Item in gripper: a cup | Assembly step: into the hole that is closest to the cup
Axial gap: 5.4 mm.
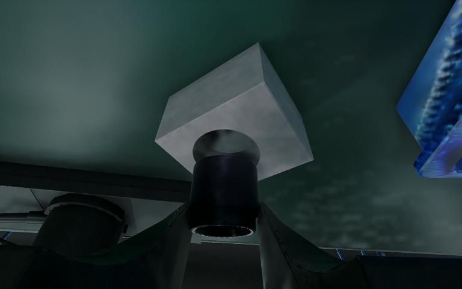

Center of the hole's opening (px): (226, 155)
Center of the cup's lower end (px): (225, 168)
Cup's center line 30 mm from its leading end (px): (224, 220)
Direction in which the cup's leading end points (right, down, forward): [0.02, -0.87, 0.50]
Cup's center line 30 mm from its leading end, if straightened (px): (223, 213)
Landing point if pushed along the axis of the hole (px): (226, 162)

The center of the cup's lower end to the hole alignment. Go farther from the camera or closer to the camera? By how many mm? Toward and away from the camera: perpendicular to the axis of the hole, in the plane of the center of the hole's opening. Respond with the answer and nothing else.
Closer, 5.8 mm

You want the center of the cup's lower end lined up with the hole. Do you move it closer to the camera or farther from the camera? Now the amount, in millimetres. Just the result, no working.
Closer, 5.8 mm

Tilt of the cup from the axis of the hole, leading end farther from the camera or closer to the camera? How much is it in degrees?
Closer, 17°

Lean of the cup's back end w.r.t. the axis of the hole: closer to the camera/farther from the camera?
Farther

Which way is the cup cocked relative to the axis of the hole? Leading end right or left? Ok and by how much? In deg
Left, 1°
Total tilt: 17°
